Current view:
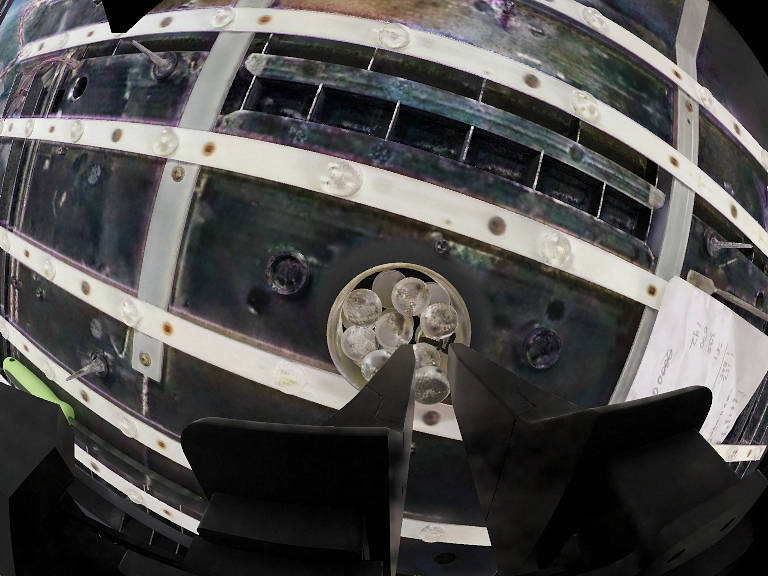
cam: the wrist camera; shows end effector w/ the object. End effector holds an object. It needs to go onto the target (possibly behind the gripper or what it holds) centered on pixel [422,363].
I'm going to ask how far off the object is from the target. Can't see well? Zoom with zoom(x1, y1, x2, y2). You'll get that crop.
zoom(360, 310, 460, 410)
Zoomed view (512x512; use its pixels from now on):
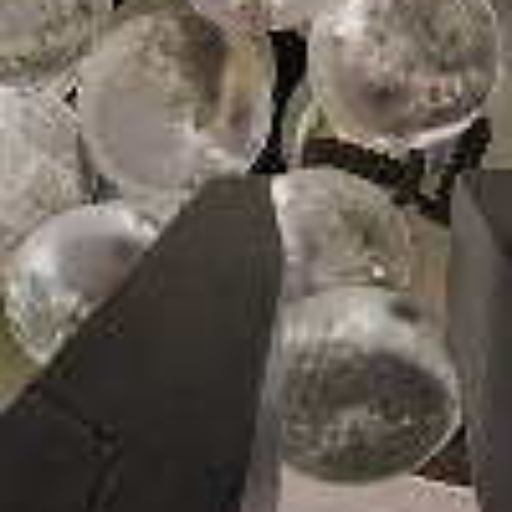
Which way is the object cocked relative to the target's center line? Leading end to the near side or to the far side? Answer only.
near side
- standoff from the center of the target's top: 21.8 mm
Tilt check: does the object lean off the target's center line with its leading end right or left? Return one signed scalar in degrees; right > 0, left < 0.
4
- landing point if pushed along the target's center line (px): (324, 275)
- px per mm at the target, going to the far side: 11.6
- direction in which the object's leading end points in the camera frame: [0.03, -0.30, 0.95]
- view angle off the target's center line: 20°
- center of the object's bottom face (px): (353, 381)
